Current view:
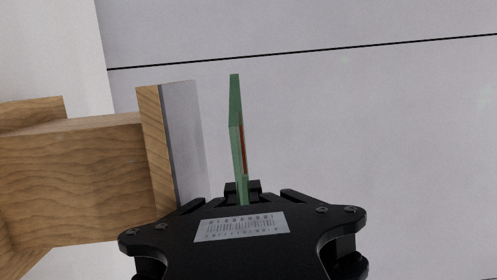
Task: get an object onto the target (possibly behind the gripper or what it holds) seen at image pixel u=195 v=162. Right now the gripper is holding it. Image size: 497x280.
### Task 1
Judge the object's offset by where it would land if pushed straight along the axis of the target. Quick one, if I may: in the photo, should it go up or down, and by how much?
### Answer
Up, 1.5 mm
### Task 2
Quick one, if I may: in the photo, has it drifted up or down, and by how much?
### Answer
Down, 1.5 mm
